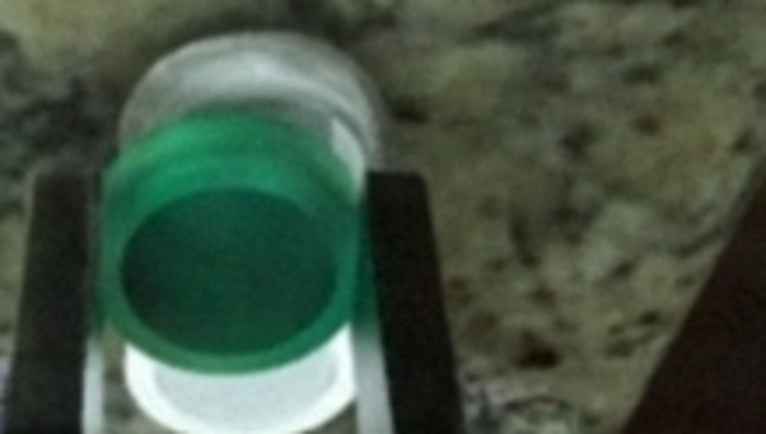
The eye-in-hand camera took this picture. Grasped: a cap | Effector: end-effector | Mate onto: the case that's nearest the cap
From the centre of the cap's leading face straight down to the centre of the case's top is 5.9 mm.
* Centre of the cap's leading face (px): (228, 222)
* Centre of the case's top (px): (258, 177)
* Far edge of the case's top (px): (261, 256)
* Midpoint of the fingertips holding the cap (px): (229, 218)
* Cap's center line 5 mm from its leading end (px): (228, 250)
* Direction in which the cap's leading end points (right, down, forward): [-0.04, -0.54, 0.84]
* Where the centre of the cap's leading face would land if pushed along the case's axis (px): (226, 185)
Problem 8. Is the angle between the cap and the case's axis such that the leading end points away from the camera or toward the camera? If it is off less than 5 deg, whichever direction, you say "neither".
Away
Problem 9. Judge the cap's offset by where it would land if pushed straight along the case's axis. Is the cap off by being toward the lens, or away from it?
Away from the lens, 1.1 mm.
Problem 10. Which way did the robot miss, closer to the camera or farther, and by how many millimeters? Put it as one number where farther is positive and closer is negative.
+1.1 mm
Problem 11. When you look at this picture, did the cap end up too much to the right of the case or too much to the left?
left
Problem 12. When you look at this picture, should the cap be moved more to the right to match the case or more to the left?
right
